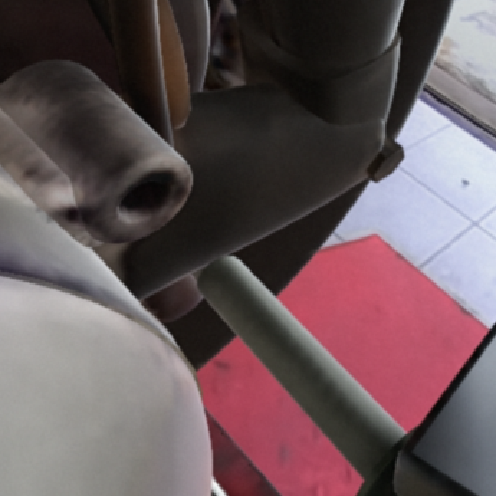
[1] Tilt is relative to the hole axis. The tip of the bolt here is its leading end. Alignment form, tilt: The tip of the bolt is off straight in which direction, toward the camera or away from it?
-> The tip is off straight by 7° away from the camera.

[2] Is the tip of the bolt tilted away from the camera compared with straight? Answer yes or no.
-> yes

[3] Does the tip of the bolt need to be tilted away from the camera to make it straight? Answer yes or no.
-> no

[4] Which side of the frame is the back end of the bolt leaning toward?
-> Left
